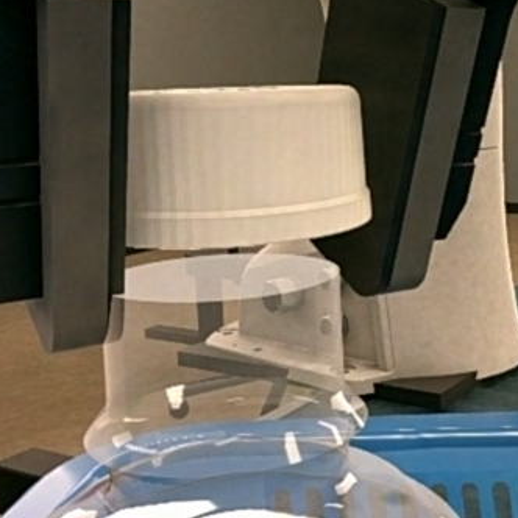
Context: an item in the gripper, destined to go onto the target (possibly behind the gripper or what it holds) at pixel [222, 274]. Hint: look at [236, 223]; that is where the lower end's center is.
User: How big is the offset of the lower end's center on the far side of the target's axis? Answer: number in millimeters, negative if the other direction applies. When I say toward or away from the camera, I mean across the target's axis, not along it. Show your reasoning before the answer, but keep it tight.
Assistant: Lower end at [236, 223], target at [222, 274]
Gap along the axis ≈ 4.6 mm
Pushed straight on, it lands at [238, 263]
Its miss has a component of 10.7 px farther from the camera
Scale that way ≈ 1.72 px/mm
Offset = 10.7 / 1.72 = 6.2 mm
=> +6.2
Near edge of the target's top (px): [222, 301]
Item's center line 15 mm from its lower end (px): [227, 89]
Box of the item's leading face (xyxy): [93, 203, 370, 249]
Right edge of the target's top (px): [339, 267]
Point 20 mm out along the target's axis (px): [212, 85]
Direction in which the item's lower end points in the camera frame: [0.03, 0.99, 0.16]
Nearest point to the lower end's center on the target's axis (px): [220, 232]
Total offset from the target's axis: 6.5 mm
